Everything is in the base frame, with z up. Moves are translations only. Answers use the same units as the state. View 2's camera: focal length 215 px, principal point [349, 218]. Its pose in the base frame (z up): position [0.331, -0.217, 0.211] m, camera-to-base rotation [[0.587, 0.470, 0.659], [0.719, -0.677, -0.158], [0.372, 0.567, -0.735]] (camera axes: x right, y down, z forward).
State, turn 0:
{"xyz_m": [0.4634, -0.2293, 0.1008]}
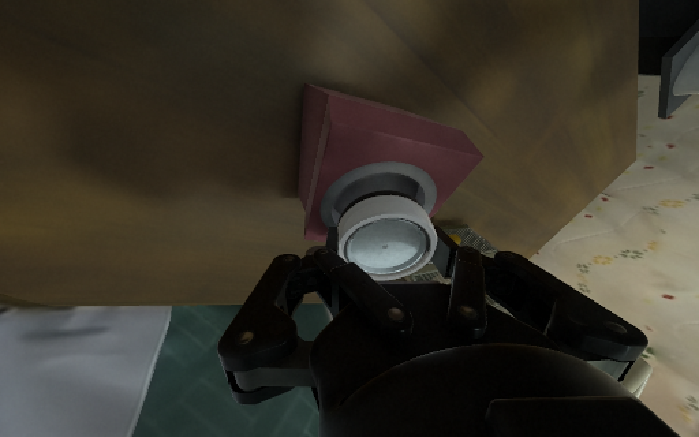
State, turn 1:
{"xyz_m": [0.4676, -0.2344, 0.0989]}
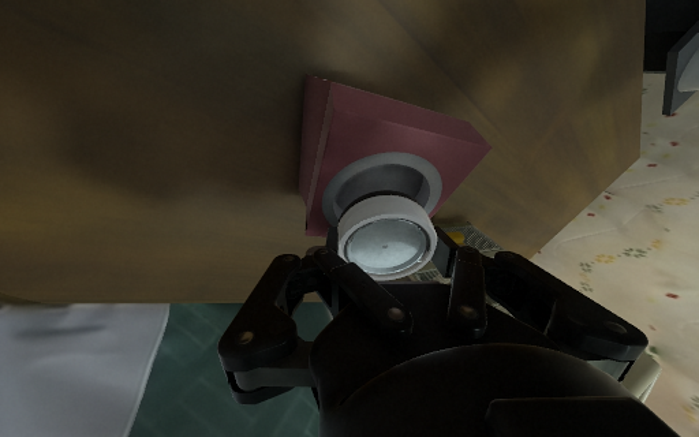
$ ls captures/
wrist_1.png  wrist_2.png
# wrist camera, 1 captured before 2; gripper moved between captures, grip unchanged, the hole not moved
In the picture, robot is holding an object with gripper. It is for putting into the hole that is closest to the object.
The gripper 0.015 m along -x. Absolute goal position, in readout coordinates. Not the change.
[0.4526, -0.2344, 0.0989]
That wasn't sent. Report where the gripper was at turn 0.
[0.4634, -0.2293, 0.1008]
